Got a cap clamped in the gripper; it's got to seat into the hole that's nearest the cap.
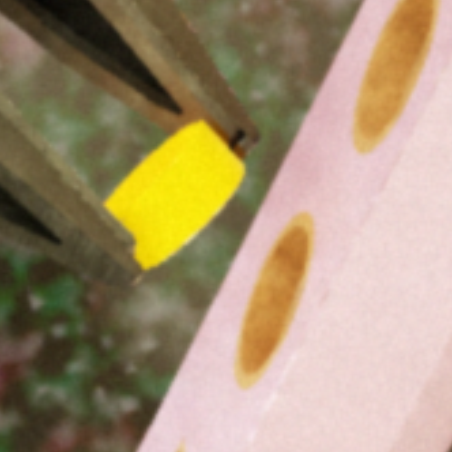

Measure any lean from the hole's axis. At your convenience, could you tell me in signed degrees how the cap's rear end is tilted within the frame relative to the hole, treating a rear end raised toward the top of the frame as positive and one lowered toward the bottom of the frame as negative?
+25°

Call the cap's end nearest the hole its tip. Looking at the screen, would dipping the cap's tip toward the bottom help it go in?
No

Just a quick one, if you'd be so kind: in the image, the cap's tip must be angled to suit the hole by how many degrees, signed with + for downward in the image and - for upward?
-25°

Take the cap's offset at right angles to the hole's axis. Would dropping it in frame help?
Yes

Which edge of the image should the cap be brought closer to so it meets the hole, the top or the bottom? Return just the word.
bottom

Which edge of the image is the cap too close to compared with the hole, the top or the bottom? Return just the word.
top
